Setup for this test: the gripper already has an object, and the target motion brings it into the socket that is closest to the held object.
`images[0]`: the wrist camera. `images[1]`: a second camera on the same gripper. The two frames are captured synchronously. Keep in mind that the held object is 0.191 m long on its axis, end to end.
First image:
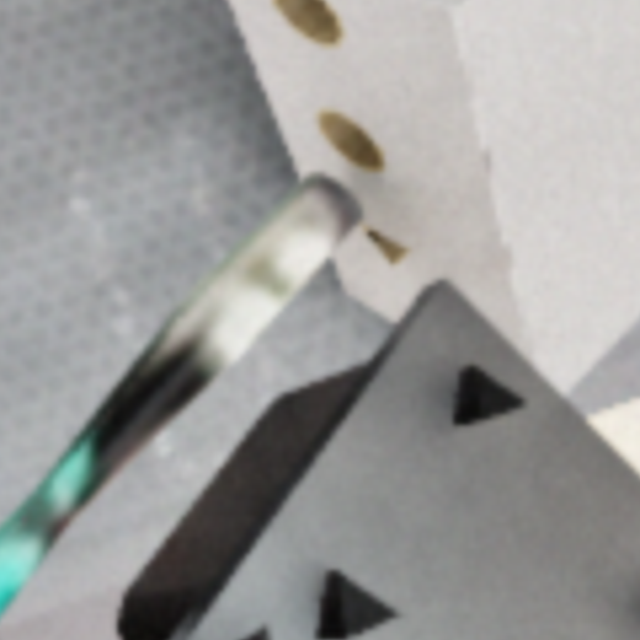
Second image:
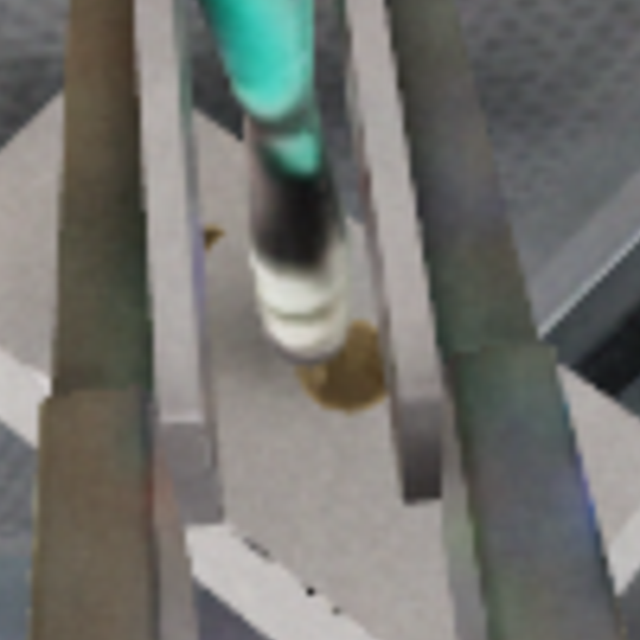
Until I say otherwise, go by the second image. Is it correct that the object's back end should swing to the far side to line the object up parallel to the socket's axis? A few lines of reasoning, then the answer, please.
If it were straight, the object would be seen about 27° from end-on
It's seen about 19° from end-on
Its back end leans 27 - 19 = 8° to the near side, so its leading end points to the far side
=> Yes
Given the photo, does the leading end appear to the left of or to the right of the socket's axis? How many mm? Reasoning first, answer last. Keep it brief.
Leading end at x=306, y=327, socket at x=348, y=365
Gap along the axis ≈ 7.5 mm
Pushed straight in, it lands at x=308, y=353
Its miss has a component of 38.5 px left
Scale that way ≈ 7.66 px/mm
Offset = 38.5 / 7.66 = 5.0 mm
=> Left, 5.0 mm
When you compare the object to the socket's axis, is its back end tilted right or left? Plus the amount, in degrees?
Right, 1 degree
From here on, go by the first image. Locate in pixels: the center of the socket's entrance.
x=350, y=141
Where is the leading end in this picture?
x=333, y=198
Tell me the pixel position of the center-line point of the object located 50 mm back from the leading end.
x=118, y=418
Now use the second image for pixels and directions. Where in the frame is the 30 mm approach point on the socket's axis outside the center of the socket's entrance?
x=342, y=254
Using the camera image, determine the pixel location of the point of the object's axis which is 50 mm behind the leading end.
x=302, y=172
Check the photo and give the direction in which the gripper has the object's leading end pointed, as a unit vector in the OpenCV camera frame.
[-0.01, 0.42, 0.91]
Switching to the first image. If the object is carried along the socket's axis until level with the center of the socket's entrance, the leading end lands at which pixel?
x=366, y=166
